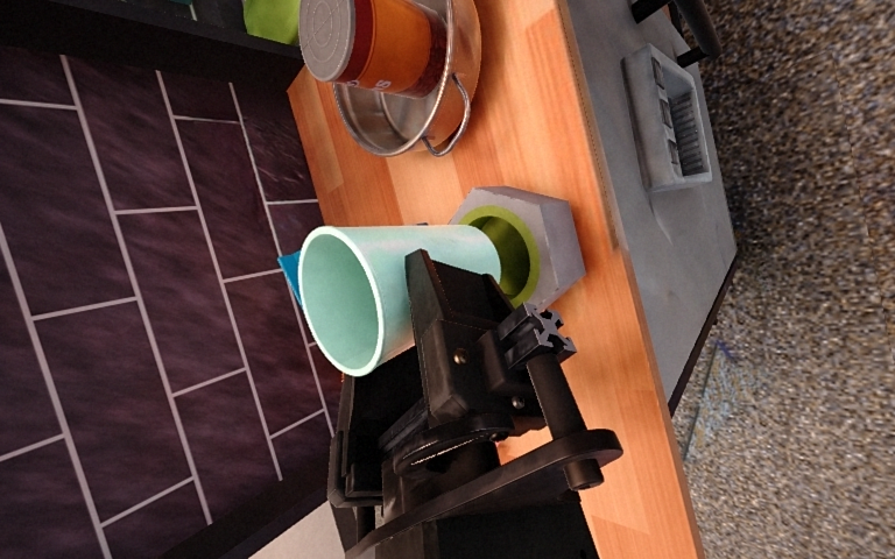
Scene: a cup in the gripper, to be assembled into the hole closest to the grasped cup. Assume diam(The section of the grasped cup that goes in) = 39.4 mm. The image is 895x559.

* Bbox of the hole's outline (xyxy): [457, 215, 530, 303]
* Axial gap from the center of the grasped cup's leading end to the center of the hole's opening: 14.2 mm
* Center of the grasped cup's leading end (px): [467, 266]
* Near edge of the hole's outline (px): [527, 249]

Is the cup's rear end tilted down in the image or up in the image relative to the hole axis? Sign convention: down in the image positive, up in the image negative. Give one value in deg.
-1
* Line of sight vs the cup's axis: 40°
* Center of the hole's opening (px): [490, 260]

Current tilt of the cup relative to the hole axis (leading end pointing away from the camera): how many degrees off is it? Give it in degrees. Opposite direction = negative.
1
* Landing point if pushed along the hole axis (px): [486, 260]

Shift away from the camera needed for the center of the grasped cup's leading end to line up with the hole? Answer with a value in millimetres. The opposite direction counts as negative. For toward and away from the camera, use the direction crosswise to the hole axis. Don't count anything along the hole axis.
-2.4
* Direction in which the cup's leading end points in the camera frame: [0.67, -0.20, 0.72]
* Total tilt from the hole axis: 1°
